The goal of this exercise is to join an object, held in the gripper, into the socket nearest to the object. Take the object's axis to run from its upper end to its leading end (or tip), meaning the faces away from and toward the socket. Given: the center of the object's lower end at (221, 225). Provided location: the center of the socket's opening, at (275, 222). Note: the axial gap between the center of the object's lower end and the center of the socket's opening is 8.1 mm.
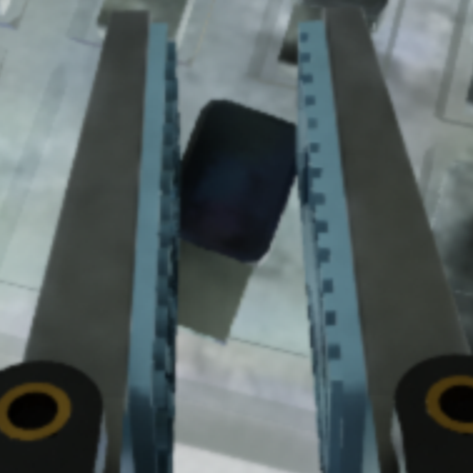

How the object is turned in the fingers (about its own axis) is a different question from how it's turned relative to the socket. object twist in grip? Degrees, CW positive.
+21°

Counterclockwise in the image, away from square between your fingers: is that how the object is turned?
No

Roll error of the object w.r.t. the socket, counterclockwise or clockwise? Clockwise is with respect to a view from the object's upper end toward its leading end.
clockwise

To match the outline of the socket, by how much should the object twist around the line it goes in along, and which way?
Anticlockwise, 6°.

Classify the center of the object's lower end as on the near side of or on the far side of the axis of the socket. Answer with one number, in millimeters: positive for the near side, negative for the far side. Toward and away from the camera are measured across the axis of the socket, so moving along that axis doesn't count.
3.2

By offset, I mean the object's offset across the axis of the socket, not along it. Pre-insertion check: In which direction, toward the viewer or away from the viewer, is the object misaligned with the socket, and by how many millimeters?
Toward the viewer, 3.2 mm

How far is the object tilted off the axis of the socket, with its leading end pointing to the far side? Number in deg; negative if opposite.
13

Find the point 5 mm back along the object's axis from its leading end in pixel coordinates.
(220, 217)

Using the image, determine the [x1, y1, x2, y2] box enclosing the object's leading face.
[142, 111, 304, 346]

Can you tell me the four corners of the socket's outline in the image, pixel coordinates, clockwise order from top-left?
(238, 98), (373, 128), (316, 359), (170, 323)

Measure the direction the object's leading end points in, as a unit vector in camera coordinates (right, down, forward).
[0.01, 0.28, 0.96]

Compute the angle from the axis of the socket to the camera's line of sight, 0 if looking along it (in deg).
23°

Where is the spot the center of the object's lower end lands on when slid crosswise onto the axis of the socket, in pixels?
(274, 198)

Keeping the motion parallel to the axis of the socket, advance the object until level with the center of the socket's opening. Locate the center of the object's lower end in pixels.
(224, 248)

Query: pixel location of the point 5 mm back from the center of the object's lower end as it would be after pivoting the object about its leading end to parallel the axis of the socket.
(219, 209)

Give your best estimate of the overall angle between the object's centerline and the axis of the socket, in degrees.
13°
